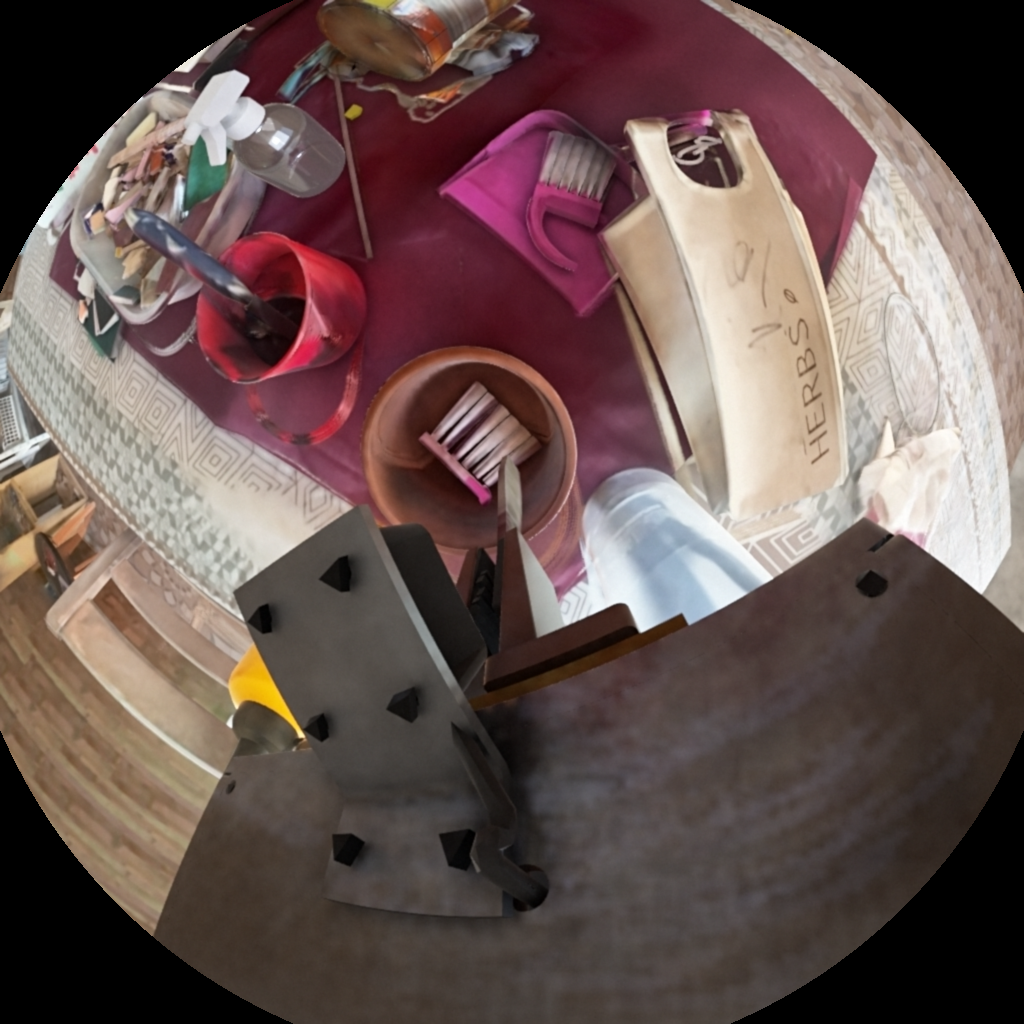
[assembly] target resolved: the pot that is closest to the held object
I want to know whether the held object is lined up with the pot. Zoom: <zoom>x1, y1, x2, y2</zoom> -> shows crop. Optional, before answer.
<zoom>210, 170, 760, 720</zoom>
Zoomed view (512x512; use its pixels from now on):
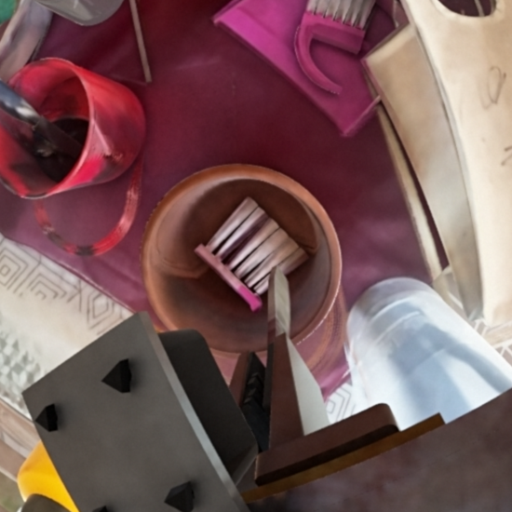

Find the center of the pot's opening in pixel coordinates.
[236, 270]

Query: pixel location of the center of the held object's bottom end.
[280, 274]

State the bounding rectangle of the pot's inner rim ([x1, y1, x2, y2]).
[147, 175, 331, 352]

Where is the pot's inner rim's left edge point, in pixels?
[148, 247]

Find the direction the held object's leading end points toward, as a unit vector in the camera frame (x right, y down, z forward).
[0.00, -0.47, 0.88]

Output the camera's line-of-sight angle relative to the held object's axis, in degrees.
21°

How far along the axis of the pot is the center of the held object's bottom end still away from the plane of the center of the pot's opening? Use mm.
5.6 mm

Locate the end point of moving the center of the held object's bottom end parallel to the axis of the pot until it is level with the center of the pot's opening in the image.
[280, 271]

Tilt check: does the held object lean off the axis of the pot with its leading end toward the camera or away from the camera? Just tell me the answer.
Toward

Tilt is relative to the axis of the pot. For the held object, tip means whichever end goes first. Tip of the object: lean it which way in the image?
Right

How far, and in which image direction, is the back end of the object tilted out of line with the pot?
2° to the right
